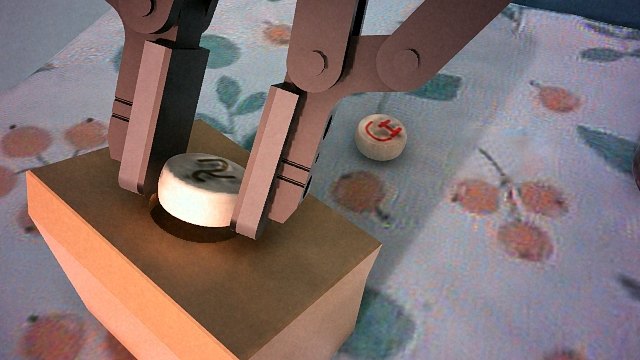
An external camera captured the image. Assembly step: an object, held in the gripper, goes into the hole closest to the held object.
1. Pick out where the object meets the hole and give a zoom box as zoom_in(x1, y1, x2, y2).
zoom_in(130, 140, 310, 320)
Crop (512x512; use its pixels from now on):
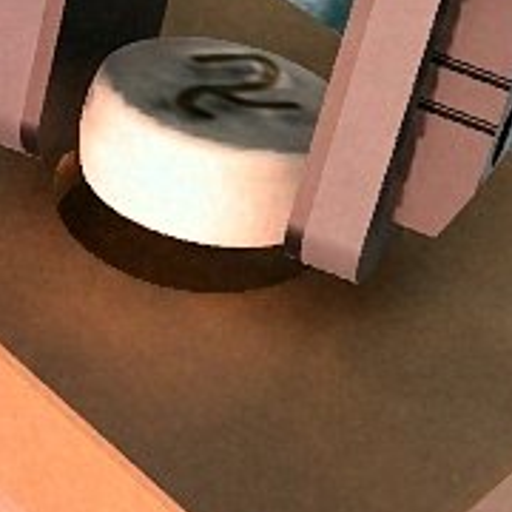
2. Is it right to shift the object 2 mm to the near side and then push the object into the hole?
Not yet. That move goes the wrong way. Swing the object's rear end 2 degrees left and 10 degrees to the near side, pivoting on its leading end. Move the object 2 mm to the far side. Then slide it straight in.
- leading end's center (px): [208, 184]
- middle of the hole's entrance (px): [201, 194]
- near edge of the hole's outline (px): [183, 290]
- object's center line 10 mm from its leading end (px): [230, 89]
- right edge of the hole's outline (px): [341, 217]
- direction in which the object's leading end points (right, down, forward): [-0.29, 0.88, 0.38]
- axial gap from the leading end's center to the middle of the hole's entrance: 3 mm
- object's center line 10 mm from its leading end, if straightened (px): [224, 98]
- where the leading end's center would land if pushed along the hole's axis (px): [203, 206]
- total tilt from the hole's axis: 10 degrees
